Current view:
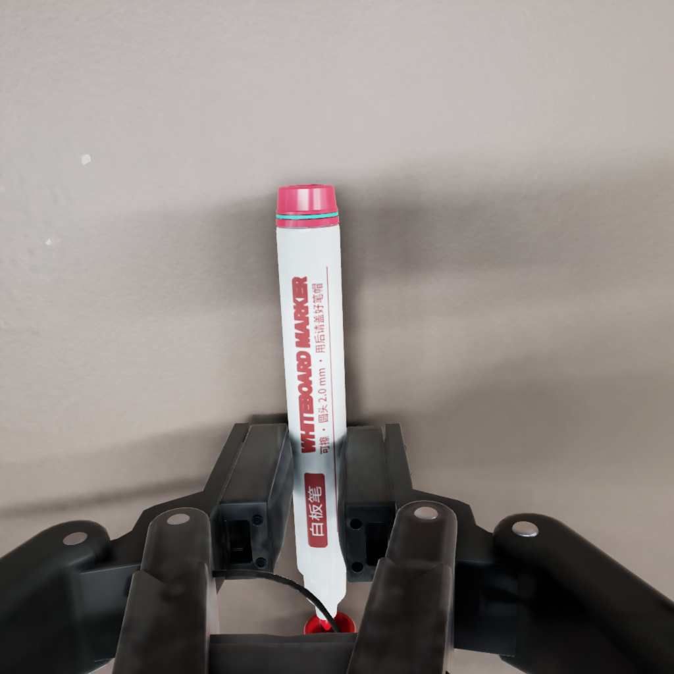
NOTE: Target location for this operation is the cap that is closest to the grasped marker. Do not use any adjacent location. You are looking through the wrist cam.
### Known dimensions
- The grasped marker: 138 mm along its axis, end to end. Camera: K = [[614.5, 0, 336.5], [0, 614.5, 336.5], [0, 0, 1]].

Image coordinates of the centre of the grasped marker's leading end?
(327, 628)
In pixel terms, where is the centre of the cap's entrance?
(329, 627)
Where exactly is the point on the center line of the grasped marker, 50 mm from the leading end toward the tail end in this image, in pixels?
(320, 489)
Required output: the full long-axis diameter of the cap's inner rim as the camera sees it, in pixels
43 px
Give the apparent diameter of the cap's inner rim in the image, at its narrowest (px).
30 px
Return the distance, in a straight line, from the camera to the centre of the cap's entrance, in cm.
22.0 cm
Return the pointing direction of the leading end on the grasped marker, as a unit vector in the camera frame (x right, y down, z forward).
[0.04, 0.96, 0.28]
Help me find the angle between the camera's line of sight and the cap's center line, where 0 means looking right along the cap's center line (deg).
50°
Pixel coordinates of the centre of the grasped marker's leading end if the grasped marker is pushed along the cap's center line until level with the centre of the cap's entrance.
(327, 631)
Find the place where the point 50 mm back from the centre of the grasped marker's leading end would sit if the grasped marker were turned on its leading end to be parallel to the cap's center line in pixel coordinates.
(322, 487)
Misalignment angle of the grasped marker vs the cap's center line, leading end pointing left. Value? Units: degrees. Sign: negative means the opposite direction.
-1
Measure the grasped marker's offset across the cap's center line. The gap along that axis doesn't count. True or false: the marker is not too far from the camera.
True
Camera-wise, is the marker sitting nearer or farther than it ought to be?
nearer
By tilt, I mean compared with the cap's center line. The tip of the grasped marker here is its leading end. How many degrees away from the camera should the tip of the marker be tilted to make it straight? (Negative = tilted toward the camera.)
-2°
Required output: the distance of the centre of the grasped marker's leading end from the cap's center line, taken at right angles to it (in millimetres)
2 mm
